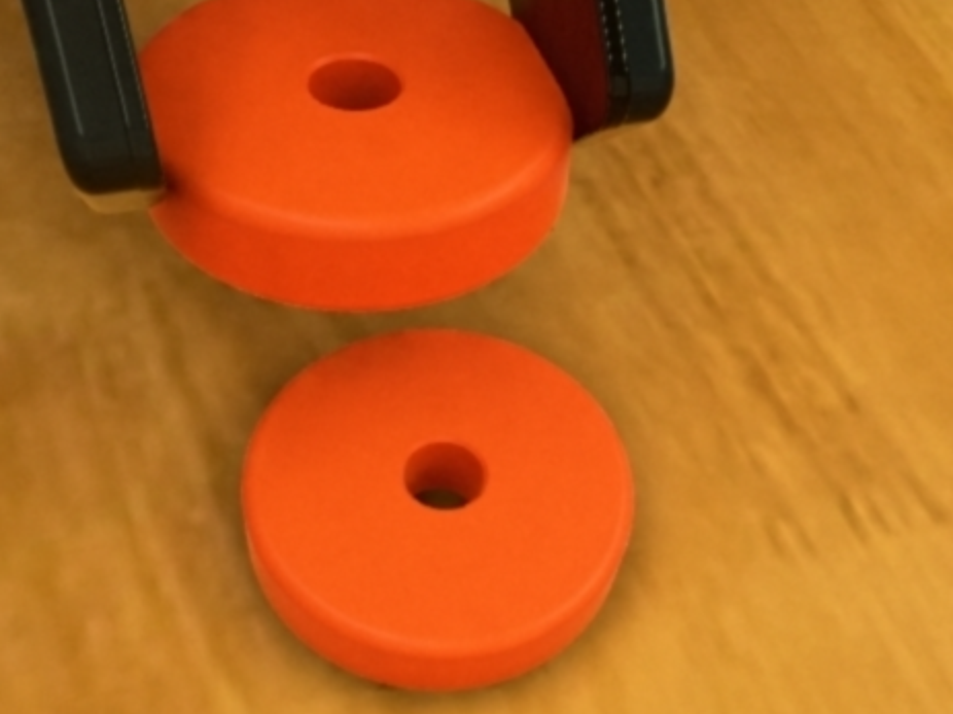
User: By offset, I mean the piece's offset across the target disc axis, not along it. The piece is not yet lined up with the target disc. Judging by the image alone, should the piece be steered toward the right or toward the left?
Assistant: Toward the right
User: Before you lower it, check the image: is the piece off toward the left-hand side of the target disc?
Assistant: Yes
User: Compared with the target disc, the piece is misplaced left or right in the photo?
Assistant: Left
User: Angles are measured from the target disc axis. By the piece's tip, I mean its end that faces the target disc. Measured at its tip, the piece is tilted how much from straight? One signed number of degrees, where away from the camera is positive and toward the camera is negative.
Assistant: -5°
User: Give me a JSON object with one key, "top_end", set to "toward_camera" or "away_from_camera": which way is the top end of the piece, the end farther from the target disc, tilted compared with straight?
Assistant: {"top_end": "away_from_camera"}
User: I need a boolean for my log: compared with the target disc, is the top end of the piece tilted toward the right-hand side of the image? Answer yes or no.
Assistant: no
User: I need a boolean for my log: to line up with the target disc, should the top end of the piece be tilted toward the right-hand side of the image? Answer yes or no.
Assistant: yes
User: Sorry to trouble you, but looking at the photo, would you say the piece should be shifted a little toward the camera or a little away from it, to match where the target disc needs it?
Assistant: toward
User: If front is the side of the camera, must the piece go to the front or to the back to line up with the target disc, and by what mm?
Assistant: To the front, 20 mm.
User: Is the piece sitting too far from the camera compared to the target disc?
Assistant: Yes
